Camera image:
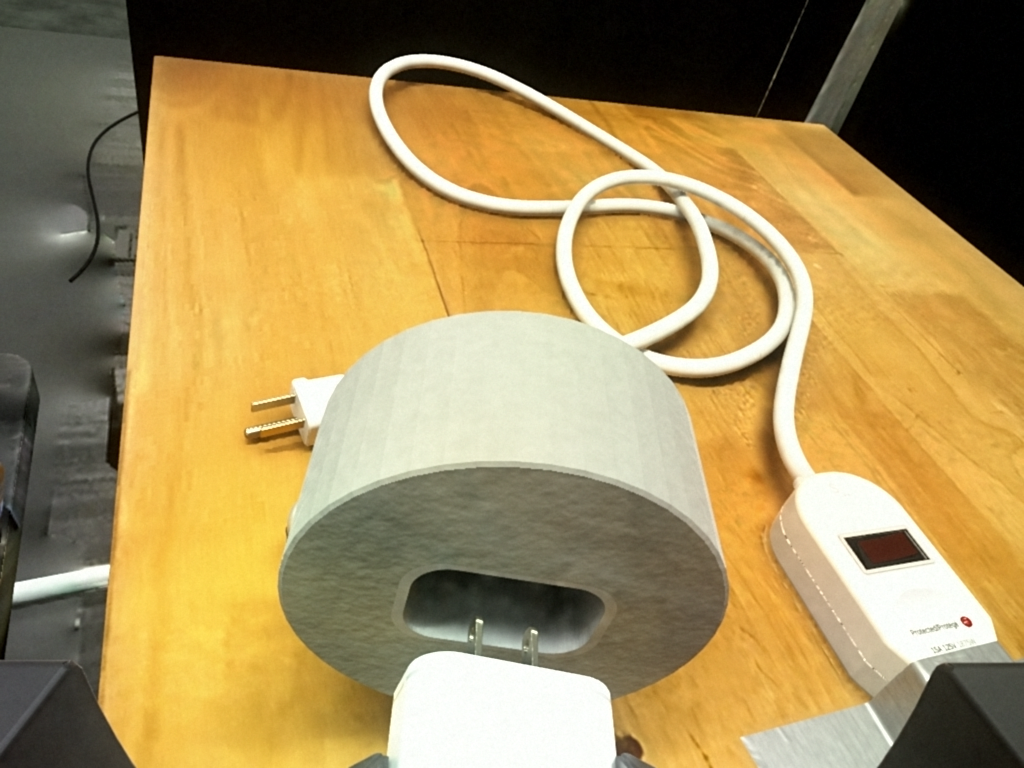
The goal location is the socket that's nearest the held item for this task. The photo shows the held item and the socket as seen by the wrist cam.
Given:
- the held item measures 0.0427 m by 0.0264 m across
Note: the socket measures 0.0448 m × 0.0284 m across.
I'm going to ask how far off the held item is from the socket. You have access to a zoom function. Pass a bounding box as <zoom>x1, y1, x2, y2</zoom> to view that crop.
<zoom>310, 338, 740, 768</zoom>
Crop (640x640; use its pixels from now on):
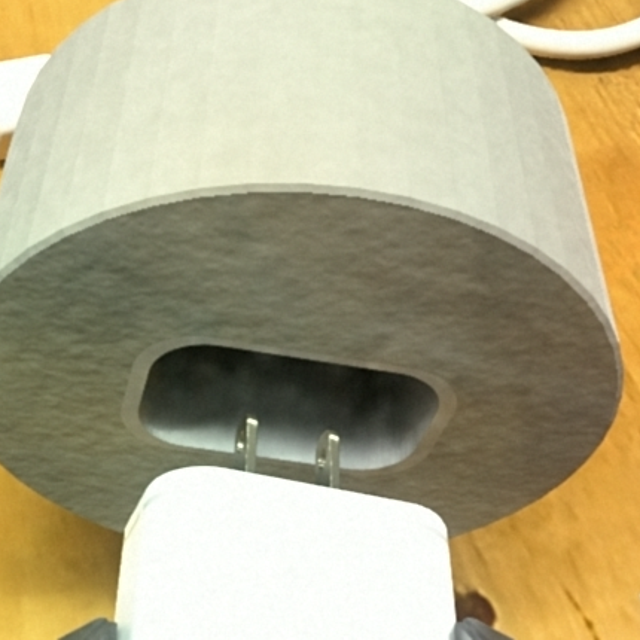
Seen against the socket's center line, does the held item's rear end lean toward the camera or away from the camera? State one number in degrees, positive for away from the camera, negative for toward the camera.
0
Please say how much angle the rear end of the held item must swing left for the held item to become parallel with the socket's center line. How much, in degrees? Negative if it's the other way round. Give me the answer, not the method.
1
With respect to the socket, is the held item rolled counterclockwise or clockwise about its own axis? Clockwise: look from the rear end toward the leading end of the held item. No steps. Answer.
clockwise
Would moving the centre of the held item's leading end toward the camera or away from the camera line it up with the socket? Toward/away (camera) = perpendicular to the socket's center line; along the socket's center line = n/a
away
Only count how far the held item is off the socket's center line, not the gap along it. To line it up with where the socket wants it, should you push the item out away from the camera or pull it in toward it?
Push out
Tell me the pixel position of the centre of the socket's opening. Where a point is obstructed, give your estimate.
(287,411)
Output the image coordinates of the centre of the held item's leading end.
(286,427)
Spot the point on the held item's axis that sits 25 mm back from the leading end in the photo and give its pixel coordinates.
(285,595)
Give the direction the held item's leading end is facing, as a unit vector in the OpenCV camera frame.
[0.00, -0.66, 0.75]
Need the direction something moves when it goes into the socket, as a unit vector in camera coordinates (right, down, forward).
[0.01, -0.66, 0.75]
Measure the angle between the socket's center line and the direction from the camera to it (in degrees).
58 deg
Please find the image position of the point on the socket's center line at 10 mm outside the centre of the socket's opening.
(286,471)
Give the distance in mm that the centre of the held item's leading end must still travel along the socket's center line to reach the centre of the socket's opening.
4 mm
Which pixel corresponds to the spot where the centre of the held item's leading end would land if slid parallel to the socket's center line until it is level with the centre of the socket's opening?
(287,400)
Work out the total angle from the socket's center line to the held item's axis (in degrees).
1 deg
